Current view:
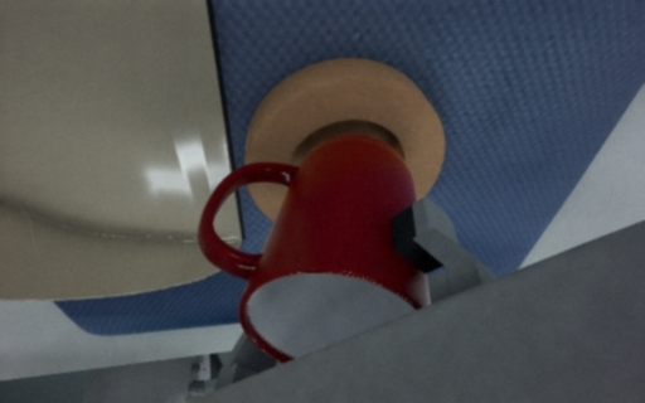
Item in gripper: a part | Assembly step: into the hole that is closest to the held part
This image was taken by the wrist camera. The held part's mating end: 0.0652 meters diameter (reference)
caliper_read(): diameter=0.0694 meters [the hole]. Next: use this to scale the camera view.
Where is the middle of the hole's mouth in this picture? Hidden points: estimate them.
[346, 172]

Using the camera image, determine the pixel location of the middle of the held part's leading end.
[354, 181]

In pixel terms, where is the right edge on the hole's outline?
[404, 155]

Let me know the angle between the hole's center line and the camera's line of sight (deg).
40 degrees

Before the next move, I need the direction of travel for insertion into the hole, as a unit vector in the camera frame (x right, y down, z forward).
[-0.12, -0.67, 0.73]

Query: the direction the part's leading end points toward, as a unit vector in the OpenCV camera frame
[0.15, -0.62, 0.77]

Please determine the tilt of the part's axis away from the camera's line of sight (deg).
35 degrees

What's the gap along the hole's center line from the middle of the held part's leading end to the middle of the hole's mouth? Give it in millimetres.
9 mm

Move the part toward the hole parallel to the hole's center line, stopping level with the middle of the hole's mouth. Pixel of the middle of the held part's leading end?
[351, 172]

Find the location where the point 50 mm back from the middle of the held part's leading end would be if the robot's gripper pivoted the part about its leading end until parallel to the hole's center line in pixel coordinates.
[374, 249]

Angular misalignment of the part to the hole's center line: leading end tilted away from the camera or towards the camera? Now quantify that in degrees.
away, 9 degrees

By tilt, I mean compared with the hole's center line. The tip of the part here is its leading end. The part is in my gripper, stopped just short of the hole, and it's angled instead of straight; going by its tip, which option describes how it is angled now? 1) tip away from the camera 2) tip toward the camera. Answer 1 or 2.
1

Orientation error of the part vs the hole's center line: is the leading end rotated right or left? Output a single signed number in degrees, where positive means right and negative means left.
14

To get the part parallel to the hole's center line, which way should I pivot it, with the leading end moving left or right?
left
